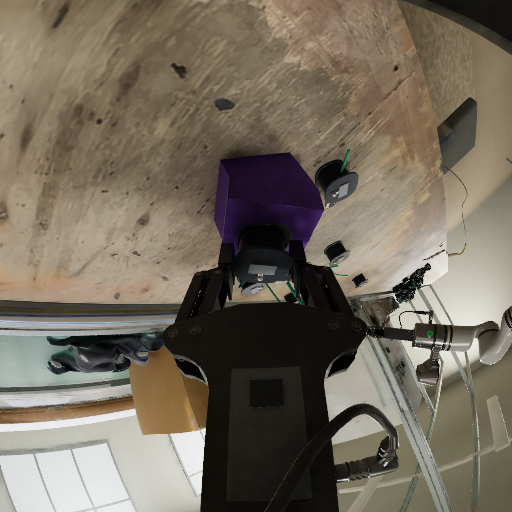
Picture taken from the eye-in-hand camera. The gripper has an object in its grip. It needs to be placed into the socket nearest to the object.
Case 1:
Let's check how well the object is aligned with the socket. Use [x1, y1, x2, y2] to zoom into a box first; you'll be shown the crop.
[170, 200, 300, 330]
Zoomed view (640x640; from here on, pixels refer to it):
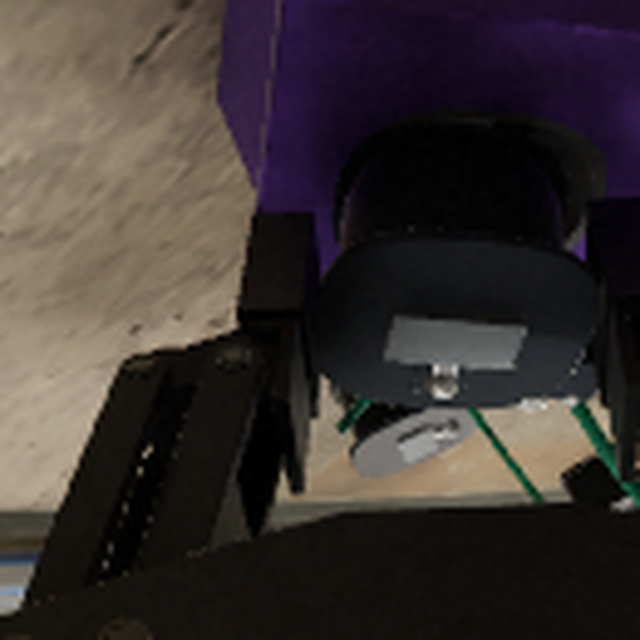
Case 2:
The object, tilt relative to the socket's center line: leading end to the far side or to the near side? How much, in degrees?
far side, 3.5°
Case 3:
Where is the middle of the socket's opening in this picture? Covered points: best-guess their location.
(472, 199)
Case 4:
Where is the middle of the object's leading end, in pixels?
(449, 203)
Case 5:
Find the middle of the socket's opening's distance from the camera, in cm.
17.6 cm
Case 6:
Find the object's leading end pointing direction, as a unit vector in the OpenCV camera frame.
[-0.01, -0.78, 0.63]
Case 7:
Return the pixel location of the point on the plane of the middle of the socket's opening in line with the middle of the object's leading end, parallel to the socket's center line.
(448, 191)
